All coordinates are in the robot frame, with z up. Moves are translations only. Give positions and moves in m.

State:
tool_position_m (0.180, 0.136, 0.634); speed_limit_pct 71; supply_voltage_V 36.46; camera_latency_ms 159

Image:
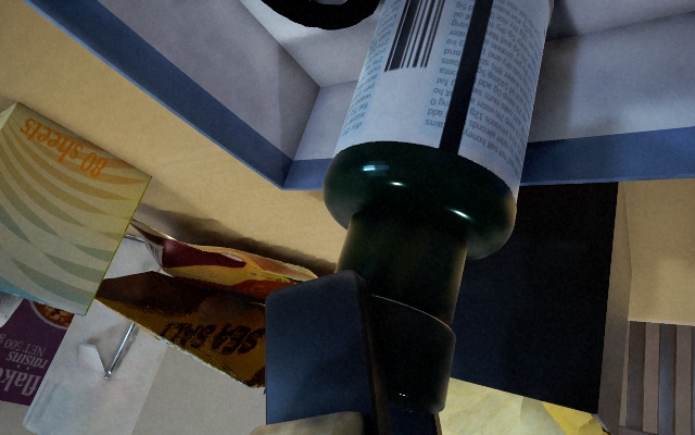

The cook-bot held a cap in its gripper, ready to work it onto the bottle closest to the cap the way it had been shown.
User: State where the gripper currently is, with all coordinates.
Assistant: (0.180, 0.136, 0.634)
